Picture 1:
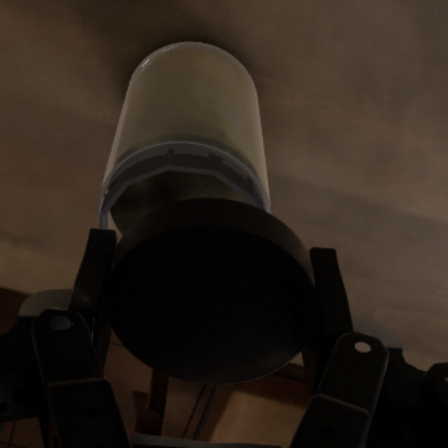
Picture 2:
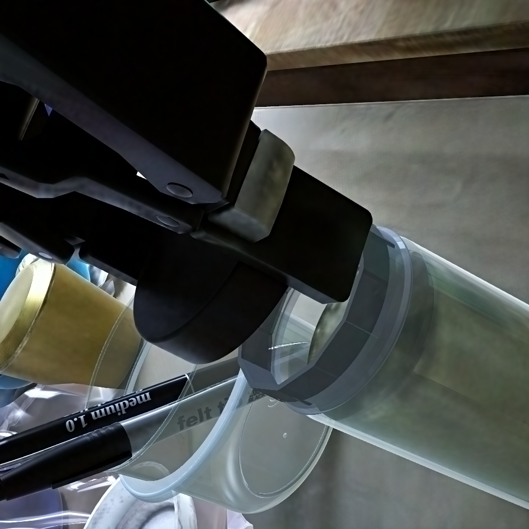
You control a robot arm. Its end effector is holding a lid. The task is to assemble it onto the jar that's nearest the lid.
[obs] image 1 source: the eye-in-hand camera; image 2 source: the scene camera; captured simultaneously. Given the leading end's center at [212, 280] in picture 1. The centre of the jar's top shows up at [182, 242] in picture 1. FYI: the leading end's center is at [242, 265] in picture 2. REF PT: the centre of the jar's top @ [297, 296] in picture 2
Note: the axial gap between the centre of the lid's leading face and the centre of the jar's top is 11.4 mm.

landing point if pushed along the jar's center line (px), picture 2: [281, 285]
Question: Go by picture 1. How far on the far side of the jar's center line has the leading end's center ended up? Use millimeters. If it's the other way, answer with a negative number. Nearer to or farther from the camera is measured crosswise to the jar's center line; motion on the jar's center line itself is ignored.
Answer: 3.6
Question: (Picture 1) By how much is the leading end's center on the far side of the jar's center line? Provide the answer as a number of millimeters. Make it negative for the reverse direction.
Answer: 3.6
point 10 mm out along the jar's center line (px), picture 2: [262, 278]
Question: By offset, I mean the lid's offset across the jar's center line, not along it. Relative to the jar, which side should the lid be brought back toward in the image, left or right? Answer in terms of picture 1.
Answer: Left
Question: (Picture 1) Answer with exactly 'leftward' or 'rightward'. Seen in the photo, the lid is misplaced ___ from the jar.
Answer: rightward
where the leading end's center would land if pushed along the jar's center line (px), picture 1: [213, 256]
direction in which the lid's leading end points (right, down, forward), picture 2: [0.78, 0.46, 0.43]
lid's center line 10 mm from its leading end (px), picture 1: [211, 305]
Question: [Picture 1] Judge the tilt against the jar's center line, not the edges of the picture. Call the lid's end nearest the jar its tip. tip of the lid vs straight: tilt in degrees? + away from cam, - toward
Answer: -3°
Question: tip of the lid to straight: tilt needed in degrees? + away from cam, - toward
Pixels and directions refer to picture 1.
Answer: +3°
